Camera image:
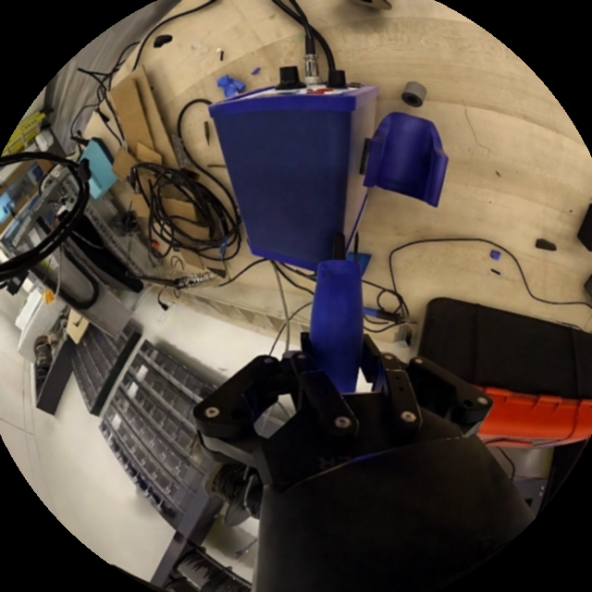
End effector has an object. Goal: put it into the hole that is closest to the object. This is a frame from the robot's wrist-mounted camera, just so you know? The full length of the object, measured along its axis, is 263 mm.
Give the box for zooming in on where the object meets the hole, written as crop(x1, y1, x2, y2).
crop(240, 50, 490, 300)
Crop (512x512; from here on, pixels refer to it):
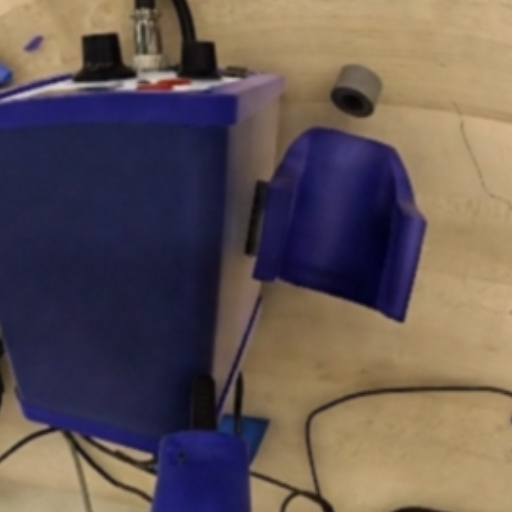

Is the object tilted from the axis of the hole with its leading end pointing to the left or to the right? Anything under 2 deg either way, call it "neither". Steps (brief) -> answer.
Leading end at (204, 376)
30 mm back along its center line: (202, 458)
If it were straight, that would be at (168, 450)
The difference has a component of 34.1 px to the right
At about 2.83 px/mm, that's 34.1 / 2.83 = 12.0 mm
Its tail end leans asin(12.0 / 30) = 24° that way, so its leading end points to the left
Answer: Left

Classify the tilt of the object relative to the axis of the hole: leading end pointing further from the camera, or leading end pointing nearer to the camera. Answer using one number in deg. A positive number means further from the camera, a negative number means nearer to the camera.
20

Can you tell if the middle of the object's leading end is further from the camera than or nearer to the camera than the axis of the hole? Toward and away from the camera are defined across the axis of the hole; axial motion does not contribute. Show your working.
Leading end at (204, 376), hole at (352, 102)
Gap along the axis ≈ 133.1 mm
Pushed straight in, it lands at (331, 101)
Its miss has a component of 7.7 px further from the camera
Scale that way ≈ 1.39 px/mm
Offset = 7.7 / 1.39 = 5.5 mm
Answer: Further

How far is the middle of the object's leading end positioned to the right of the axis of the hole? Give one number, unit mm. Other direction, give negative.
-7.6

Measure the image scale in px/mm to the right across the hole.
2.6

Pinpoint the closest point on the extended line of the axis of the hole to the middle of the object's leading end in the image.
(223, 385)
